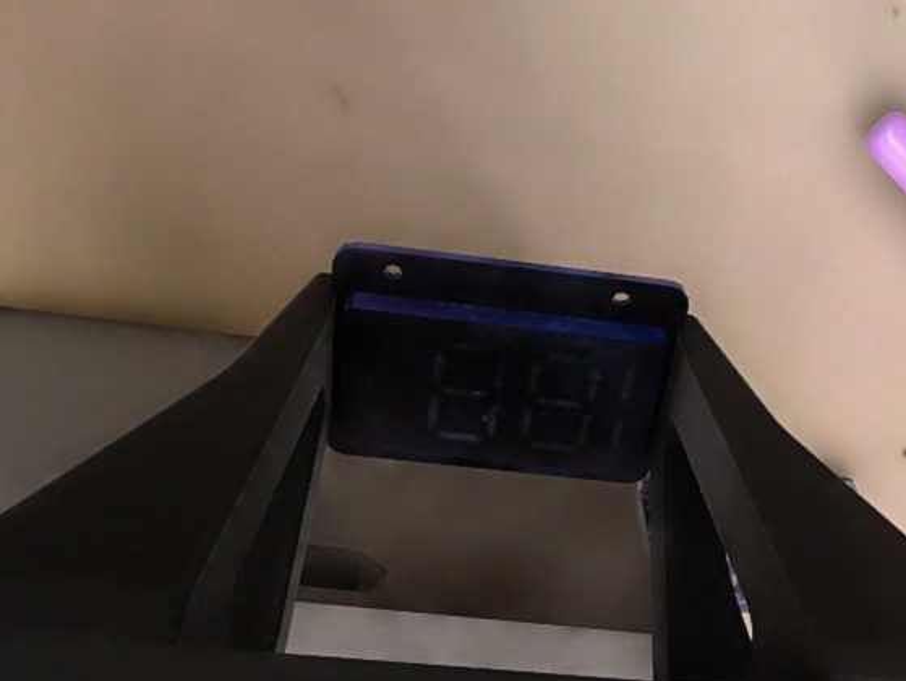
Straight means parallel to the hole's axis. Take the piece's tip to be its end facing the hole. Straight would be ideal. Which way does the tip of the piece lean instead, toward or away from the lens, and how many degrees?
Away from the lens, 12°

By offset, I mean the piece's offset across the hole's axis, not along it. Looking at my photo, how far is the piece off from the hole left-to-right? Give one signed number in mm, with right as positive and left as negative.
+34.6 mm

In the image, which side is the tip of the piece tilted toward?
Right

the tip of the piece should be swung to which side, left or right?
left
